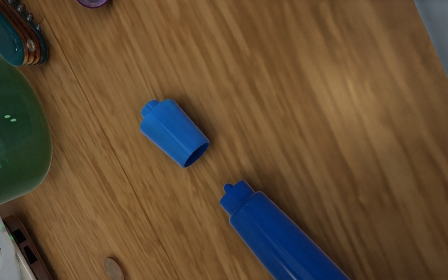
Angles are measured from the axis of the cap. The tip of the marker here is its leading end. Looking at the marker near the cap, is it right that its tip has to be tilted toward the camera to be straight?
Yes

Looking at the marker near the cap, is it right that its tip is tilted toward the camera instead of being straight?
No

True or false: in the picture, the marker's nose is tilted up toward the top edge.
True

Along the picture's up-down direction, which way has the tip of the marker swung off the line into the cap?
Upward
